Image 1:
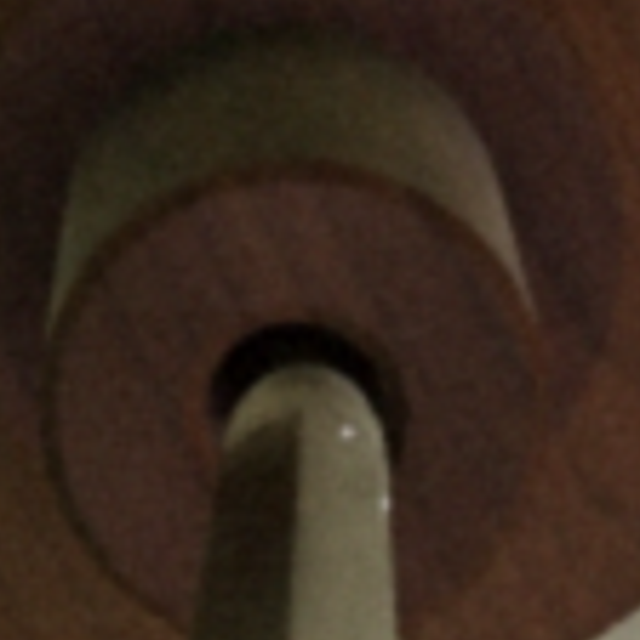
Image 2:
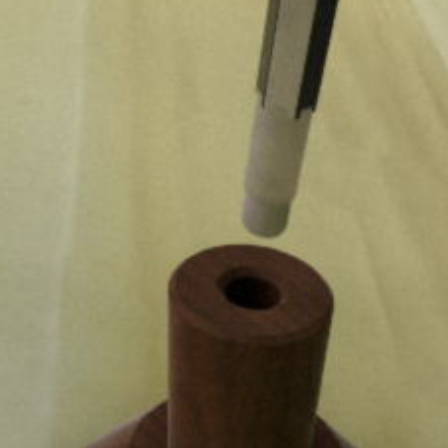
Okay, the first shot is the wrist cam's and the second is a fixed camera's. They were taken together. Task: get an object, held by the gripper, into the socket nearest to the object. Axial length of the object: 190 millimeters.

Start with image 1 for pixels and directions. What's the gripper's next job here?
Swing the object's back end 7.8° away from the camera, pivoting on its leading end. Shift the object 3 mm away from the camera. Then push it straight in.

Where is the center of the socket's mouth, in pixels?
(295, 415)

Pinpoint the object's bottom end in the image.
(304, 431)

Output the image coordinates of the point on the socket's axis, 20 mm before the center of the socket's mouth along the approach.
(303, 535)

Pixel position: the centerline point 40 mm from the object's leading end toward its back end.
(297, 584)

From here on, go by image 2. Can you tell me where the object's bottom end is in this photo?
(263, 225)

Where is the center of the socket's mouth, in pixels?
(253, 287)

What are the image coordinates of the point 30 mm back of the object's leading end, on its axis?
(299, 24)

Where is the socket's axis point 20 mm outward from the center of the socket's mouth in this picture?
(263, 169)

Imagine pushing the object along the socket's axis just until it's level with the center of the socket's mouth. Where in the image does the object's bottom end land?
(256, 298)

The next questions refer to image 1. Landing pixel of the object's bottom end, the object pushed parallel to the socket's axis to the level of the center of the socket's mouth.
(299, 361)
